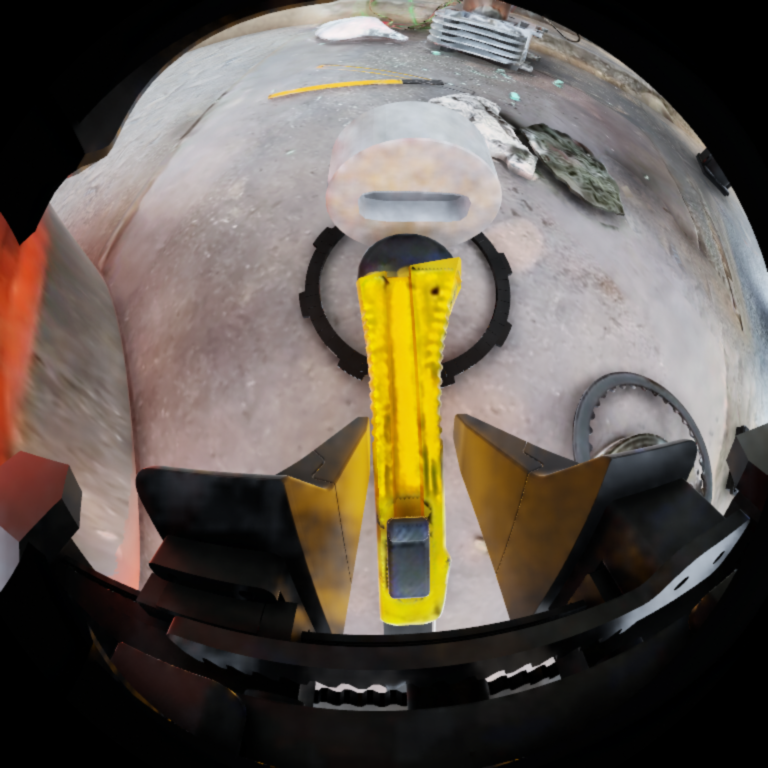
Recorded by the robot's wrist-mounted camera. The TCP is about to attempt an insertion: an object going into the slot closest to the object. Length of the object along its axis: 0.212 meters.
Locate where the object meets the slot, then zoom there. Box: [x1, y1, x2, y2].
[170, 180, 590, 600]
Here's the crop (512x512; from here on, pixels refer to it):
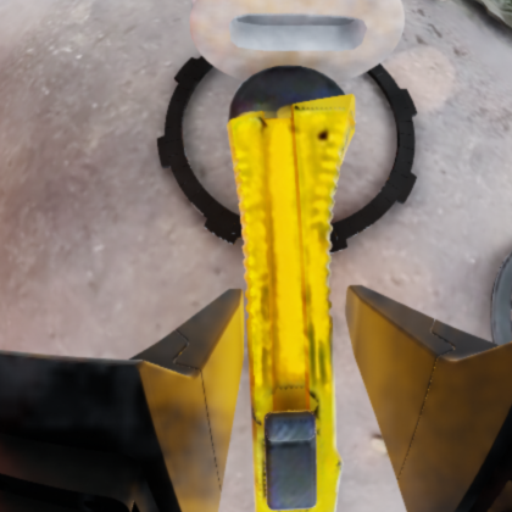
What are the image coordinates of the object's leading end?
[287, 71]
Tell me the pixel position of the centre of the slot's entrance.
[298, 33]
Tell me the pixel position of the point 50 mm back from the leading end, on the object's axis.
[296, 197]
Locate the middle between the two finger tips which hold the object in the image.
[289, 304]
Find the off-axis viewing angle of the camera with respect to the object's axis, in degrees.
50°
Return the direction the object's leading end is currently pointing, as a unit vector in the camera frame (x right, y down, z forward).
[-0.03, -0.97, 0.23]
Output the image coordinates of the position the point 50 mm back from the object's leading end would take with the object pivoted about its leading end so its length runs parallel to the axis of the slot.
[292, 201]
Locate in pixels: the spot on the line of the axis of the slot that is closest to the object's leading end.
[298, 34]
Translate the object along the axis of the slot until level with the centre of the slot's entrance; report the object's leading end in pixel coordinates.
[287, 70]
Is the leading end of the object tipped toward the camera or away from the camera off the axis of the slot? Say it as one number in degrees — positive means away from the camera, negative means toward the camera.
4
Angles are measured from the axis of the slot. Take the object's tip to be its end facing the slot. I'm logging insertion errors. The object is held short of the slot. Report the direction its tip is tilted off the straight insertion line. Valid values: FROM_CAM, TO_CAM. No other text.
FROM_CAM
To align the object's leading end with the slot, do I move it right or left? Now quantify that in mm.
Right, 4.5 mm
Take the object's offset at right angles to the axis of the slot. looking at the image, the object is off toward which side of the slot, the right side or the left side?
the left side
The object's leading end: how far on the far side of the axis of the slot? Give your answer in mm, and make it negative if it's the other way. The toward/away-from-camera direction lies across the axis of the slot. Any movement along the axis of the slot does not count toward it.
20.5
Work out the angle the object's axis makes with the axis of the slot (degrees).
4°
